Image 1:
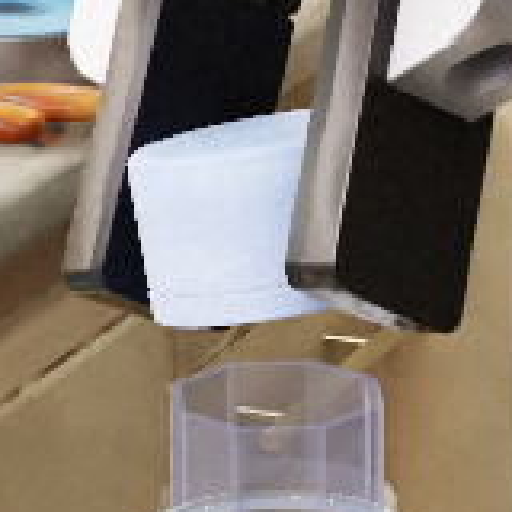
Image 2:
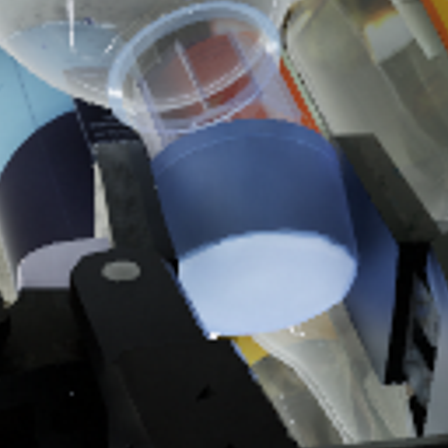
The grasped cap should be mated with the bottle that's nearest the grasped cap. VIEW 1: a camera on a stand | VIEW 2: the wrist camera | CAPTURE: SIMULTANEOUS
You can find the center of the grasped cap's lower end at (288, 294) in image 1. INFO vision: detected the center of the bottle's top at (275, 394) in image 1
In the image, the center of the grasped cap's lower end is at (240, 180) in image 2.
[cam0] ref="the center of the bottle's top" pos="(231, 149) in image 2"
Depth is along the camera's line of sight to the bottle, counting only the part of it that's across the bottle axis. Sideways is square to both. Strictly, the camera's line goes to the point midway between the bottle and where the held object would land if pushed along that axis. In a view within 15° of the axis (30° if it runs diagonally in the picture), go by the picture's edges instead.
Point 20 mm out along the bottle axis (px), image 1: (274, 219)
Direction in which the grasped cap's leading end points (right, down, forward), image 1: [0.17, 0.97, 0.15]
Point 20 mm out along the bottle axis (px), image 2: (277, 251)
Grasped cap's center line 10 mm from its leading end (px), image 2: (248, 237)
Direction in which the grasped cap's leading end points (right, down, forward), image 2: [-0.05, -0.76, 0.65]
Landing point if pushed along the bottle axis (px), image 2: (217, 132)
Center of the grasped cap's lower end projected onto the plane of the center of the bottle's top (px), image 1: (289, 377)
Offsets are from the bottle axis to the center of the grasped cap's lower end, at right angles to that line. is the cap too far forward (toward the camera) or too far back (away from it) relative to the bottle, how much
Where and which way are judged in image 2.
too far forward, 5.9 mm
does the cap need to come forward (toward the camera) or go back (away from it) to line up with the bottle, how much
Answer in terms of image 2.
back, 5.9 mm
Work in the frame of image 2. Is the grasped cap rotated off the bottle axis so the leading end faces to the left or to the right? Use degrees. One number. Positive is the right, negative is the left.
12
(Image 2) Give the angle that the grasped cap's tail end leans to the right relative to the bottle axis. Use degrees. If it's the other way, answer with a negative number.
-12
